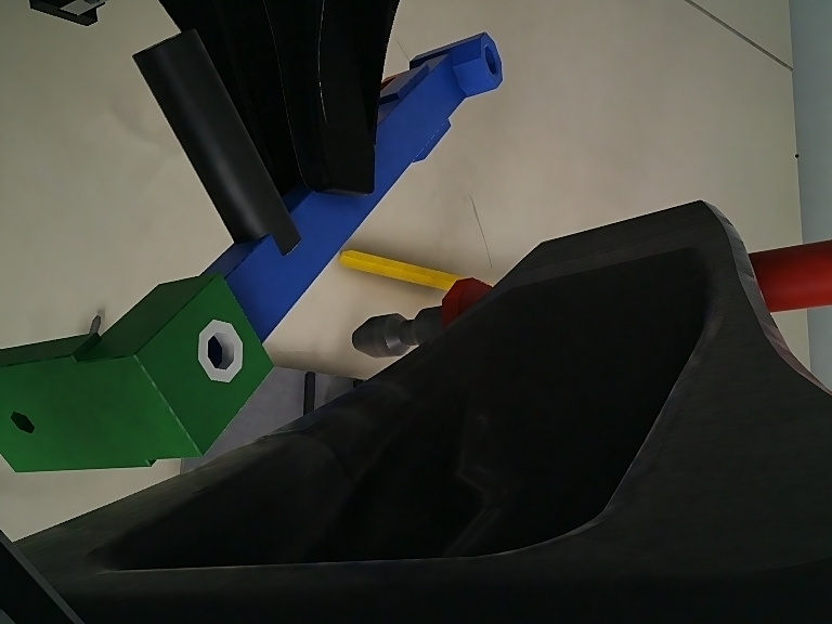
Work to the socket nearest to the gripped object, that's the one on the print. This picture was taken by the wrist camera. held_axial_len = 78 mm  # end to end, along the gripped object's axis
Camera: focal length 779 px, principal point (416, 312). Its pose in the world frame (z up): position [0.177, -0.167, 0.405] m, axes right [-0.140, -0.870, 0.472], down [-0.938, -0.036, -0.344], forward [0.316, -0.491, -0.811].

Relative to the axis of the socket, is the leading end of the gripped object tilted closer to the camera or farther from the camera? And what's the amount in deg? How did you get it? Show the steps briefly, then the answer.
If it were straight, the gripped object would be seen about 56° from end-on
It's seen about 49° from end-on
Its tail end leans 56 - 49 = 7° closer to the camera, so its leading end points farther from the camera
=> Farther, 7°
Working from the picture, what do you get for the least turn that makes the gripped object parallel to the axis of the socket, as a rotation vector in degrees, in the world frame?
[6, 0, 1]
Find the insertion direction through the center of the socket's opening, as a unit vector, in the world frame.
[0.16, 0.50, -0.85]
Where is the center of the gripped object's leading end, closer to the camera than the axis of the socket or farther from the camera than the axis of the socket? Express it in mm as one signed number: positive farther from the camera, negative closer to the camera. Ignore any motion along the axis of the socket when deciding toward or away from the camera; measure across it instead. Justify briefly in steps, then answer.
Leading end at (357, 340), socket at (220, 351)
Gap along the axis ≈ 38.3 mm
Pushed straight in, it lands at (171, 364)
Its miss has a component of 50.4 px closer to the camera
Scale that way ≈ 4.24 px/mm
Offset = 50.4 / 4.24 = 11.9 mm
=> -11.9
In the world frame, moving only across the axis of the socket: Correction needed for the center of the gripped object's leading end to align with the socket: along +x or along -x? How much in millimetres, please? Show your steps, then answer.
Move down in the image ≈ -1.1 mm, along [-0.96, -0.14, -0.26]
Move farther from the camera ≈ 11.9 mm, along [0.25, -0.85, -0.46]
x: -1.1 × -0.96 + 11.9 × 0.25 = 4.0 mm
=> +x, 4.0 mm
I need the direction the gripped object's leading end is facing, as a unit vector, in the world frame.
[0.18, 0.40, -0.90]
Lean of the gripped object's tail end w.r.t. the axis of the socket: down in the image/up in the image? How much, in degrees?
Up, 1°
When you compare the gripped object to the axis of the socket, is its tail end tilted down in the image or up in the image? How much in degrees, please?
Up, 1°
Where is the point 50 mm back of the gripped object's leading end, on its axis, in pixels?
(710, 289)
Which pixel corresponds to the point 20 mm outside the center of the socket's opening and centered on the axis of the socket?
(307, 339)
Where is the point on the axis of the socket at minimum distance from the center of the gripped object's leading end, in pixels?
(399, 327)
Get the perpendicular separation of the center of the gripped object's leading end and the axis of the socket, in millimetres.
12.0 mm
